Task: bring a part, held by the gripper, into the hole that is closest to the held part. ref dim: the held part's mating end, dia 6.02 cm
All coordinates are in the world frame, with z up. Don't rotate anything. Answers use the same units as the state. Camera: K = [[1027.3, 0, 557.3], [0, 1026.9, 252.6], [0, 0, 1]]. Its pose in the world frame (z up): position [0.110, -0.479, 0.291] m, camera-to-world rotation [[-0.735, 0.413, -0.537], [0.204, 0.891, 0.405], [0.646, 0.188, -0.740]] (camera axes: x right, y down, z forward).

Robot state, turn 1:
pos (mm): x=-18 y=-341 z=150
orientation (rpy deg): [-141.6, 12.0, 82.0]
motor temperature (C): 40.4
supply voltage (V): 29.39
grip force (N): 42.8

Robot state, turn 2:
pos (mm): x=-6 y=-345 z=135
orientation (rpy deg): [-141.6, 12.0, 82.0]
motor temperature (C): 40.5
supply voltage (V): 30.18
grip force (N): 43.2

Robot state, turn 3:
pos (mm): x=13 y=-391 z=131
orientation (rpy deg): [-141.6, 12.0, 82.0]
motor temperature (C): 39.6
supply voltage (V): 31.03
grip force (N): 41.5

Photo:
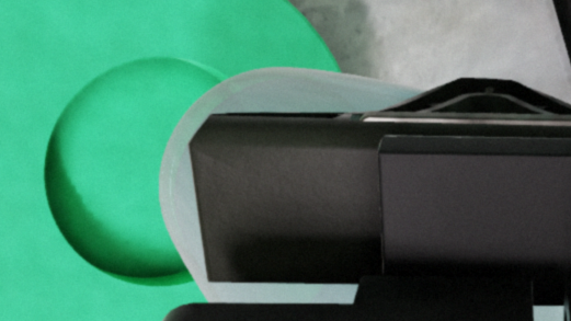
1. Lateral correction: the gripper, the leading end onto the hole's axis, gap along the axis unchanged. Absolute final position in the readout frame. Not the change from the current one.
x=27 y=-393 z=131
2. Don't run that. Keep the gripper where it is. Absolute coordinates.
x=13 y=-391 z=131
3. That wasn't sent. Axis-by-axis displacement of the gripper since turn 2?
x=19 y=-46 z=-4
